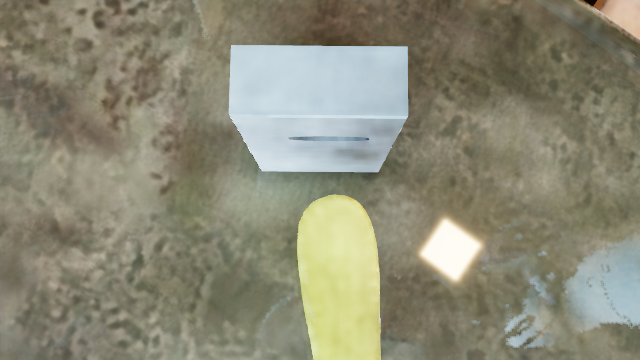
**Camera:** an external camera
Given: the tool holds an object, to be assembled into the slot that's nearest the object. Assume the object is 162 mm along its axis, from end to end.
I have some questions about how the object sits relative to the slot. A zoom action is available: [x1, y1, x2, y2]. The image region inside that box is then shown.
[150, 10, 500, 360]
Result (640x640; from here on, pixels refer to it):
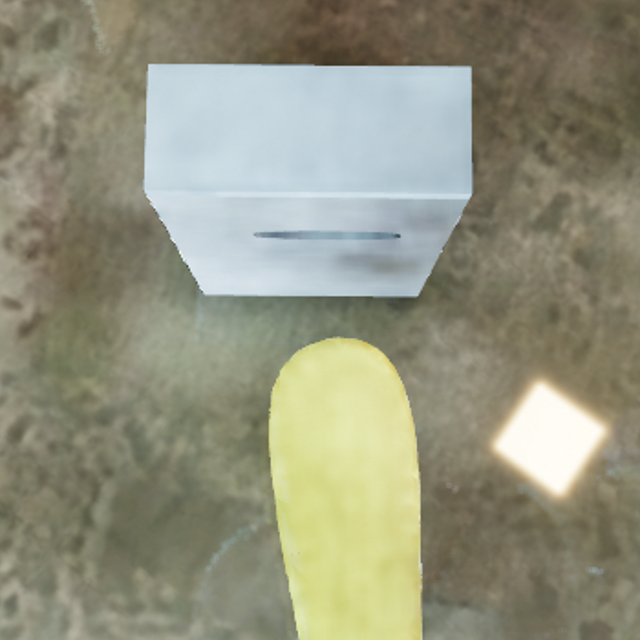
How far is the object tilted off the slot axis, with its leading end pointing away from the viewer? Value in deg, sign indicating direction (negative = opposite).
-1
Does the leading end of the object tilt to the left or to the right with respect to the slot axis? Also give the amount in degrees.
8° left
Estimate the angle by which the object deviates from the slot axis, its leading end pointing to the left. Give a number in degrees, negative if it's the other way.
+8
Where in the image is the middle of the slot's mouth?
[327, 235]
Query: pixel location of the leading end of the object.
[330, 338]
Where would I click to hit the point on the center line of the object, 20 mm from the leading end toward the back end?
[347, 468]
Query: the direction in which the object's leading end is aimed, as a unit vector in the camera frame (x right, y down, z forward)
[-0.12, -0.98, 0.13]
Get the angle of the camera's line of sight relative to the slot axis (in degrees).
77
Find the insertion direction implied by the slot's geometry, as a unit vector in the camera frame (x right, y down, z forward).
[0.01, -0.99, 0.15]
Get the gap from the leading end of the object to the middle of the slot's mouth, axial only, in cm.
1.62
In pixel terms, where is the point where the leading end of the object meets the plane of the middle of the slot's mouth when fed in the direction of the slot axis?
[331, 235]
